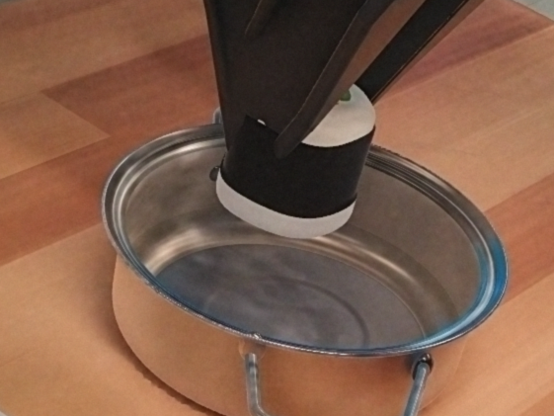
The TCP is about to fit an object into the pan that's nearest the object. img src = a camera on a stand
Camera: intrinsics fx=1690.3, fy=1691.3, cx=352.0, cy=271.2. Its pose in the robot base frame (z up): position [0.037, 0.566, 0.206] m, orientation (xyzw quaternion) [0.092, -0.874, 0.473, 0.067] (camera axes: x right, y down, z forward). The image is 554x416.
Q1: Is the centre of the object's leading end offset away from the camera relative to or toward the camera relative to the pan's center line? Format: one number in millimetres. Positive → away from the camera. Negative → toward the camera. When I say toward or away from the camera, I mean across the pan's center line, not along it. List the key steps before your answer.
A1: Leading end at [282, 200], pan at [308, 227]
Gap along the axis ≈ 3.0 mm
Pushed straight in, it lands at [280, 210]
Its miss has a component of 10.6 px away from the camera
Scale that way ≈ 2.19 px/mm
Offset = 10.6 / 2.19 = 4.8 mm
So: +4.8
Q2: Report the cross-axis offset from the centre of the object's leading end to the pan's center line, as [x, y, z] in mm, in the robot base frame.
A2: [-7.5, 4.7, 0.0]
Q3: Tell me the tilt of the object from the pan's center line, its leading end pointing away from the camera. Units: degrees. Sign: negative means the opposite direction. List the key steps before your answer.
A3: Leading end at [282, 200]
10 mm back along its center line: [292, 165]
If it were straight, that would be at [290, 164]
The difference has a component of 0.1 px toward the camera
At about 2.11 px/mm, that's 0.1 / 2.11 = 0.0 mm
Its rear end leans asin(0.0 / 10) = 0° that way
So: 0
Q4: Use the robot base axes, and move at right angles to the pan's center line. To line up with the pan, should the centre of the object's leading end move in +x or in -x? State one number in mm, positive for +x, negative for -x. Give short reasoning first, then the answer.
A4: Move right ≈ 7.4 mm, along [-1.00, -0.01, 0.00]
Move away from the camera ≈ -4.8 mm, along [0.01, -1.00, 0.00]
x: 7.4 × -1.0 + -4.8 × 0.01 = -7.4 mm
So: -7.4
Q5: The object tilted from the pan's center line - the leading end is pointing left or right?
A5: Left
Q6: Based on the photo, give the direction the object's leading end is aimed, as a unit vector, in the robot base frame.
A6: [0.05, 0.00, -1.00]
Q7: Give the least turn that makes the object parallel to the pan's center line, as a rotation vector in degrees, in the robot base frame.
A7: [0, 3, 0]
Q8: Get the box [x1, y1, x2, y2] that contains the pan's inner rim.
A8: [107, 124, 503, 350]
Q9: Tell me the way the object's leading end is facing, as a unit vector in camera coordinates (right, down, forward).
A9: [-0.25, 0.80, 0.54]
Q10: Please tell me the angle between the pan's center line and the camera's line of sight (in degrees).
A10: 58
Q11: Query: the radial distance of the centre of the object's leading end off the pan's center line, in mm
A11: 8.8
